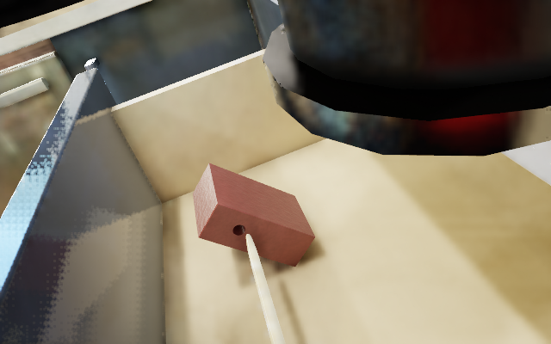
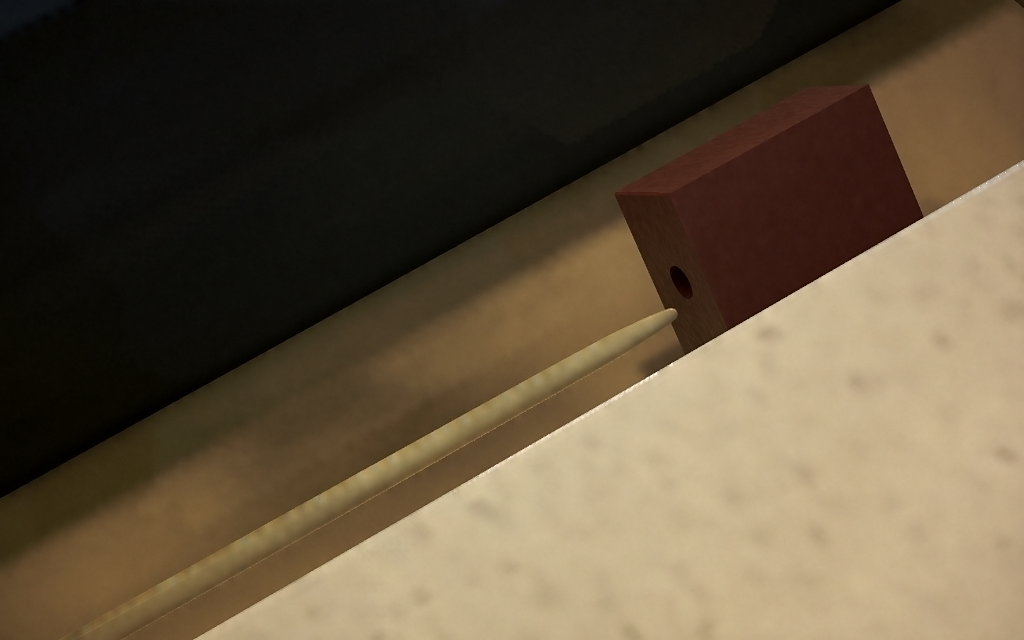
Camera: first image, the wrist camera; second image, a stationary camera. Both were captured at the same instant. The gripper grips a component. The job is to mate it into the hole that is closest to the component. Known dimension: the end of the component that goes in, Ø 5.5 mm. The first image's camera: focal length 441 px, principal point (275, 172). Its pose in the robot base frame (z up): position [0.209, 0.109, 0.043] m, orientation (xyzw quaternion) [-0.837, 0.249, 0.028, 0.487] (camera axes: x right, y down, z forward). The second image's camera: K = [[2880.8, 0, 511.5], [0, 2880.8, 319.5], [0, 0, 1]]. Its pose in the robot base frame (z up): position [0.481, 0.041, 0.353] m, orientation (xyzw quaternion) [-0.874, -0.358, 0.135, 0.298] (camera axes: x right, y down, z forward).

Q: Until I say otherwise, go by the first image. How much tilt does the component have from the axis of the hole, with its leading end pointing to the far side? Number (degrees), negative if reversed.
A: 0

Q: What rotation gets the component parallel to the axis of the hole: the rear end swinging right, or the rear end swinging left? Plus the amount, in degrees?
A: 0°

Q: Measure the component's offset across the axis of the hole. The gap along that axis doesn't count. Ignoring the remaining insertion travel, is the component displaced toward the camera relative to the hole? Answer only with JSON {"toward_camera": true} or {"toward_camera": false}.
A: {"toward_camera": false}

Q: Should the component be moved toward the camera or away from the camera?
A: toward the camera

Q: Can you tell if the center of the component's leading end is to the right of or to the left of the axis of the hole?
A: Right
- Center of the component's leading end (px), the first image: (247, 234)
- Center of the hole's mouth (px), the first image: (239, 230)
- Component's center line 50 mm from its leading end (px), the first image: (263, 292)
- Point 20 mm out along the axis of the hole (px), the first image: (244, 250)
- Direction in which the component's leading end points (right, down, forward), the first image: [-0.22, -0.48, 0.85]
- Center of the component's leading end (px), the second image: (675, 311)
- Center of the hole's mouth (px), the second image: (681, 282)
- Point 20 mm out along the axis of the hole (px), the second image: (604, 325)
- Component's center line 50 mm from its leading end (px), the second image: (479, 421)
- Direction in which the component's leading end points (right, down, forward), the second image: [0.83, -0.45, 0.34]
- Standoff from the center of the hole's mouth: 4.5 mm
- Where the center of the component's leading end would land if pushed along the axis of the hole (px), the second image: (692, 302)
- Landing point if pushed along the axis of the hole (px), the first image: (246, 230)
